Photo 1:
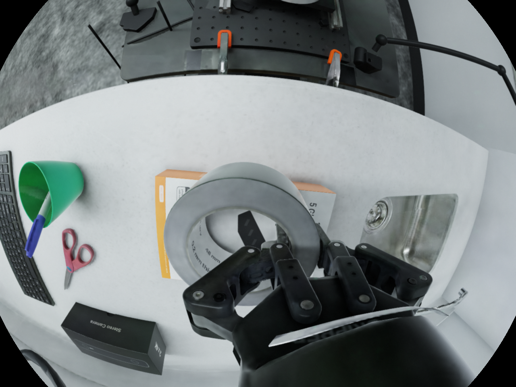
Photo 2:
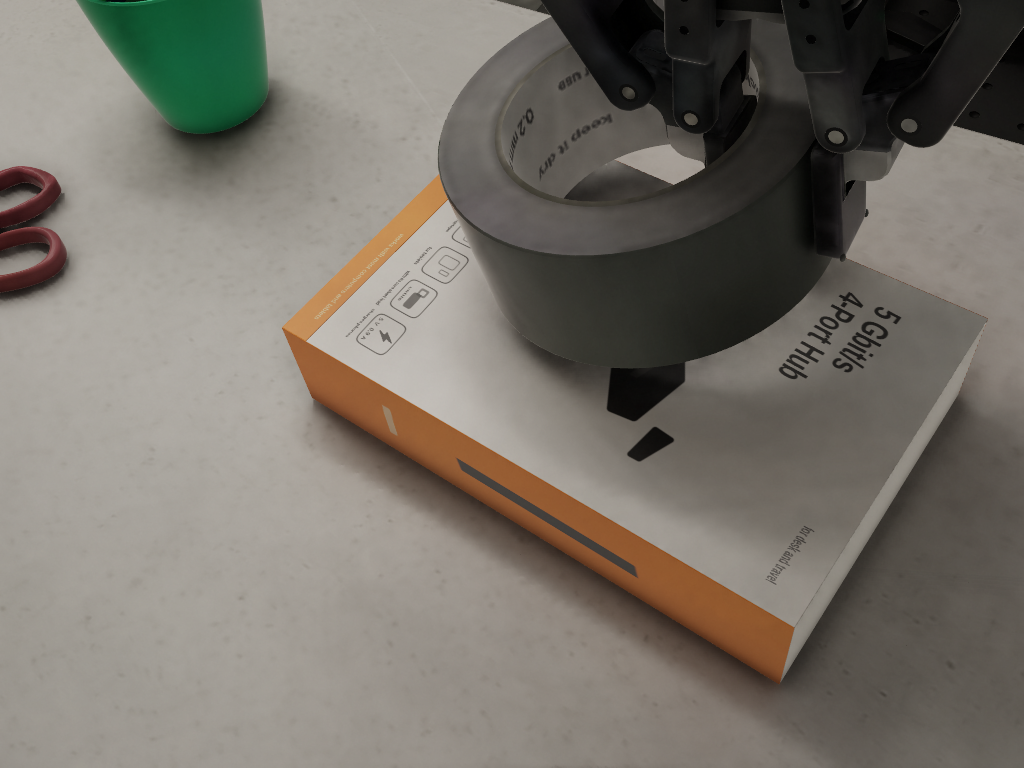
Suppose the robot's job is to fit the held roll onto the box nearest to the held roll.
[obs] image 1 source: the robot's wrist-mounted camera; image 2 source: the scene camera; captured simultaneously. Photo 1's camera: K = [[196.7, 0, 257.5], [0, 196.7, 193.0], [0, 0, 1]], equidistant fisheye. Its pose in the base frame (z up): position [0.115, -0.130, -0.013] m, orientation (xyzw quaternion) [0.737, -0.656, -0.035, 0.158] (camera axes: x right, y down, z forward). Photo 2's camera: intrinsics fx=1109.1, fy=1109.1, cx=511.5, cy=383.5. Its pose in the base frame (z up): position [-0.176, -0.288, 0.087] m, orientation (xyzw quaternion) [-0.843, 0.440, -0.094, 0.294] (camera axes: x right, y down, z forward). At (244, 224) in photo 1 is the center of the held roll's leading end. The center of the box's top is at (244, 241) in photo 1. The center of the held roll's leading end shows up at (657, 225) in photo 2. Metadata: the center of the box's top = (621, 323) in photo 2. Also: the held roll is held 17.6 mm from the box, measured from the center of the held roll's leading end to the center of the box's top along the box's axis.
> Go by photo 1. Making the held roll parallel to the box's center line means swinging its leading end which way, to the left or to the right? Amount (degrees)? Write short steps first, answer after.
Leading end at (244, 224)
30 mm back along its center line: (241, 242)
If it were straight, that would be at (248, 239)
The difference has a component of 7.1 px to the left
At about 1.25 px/mm, that's 7.1 / 1.25 = 5.7 mm
Its rear end leans asin(5.7 / 30) = 11° that way, so its leading end points to the right
So: 11° left
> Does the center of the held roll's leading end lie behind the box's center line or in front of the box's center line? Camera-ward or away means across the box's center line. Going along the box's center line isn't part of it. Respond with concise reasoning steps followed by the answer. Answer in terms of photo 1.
Photo 1: leading end at (244, 224), box at (244, 241)
Photo 2: leading end at (657, 225), box at (621, 323)
Let g be the gap along the axis, d the offset away from photo 1's camera, and s the offset to the right in photo 1
s ≈ 3.9 mm
In photo 1 it looks -15.8 mm out along the axis: 0.51 g + 0.86 d - 0.02 s = -15.8
In photo 2 it looks 31.3 mm out along the axis: 0.62 g - 0.74 d - 0.25 s = 31.3
Solving: g = 17.7 mm, d = -28.8 mm
So: In front
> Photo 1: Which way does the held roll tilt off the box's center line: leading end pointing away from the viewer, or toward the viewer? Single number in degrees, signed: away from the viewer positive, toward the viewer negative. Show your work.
If it were straight, the held roll would be seen about 26° from end-on
It's seen about 29° from end-on
Its rear end leans 29 - 26 = 3° away from the viewer, so its leading end points toward the viewer
So: -3
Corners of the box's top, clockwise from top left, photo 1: (154, 175), (336, 193), (310, 282), (161, 277)
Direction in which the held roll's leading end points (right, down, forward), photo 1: [0.03, -0.34, 0.94]
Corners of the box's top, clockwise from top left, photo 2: (279, 327), (502, 110), (990, 317), (794, 630)
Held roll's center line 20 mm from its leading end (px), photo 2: (645, 180)
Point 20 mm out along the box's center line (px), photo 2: (620, 282)
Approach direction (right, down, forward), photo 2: [0.10, 0.58, 0.81]
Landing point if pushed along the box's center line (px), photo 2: (657, 261)
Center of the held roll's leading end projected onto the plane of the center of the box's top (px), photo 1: (243, 216)
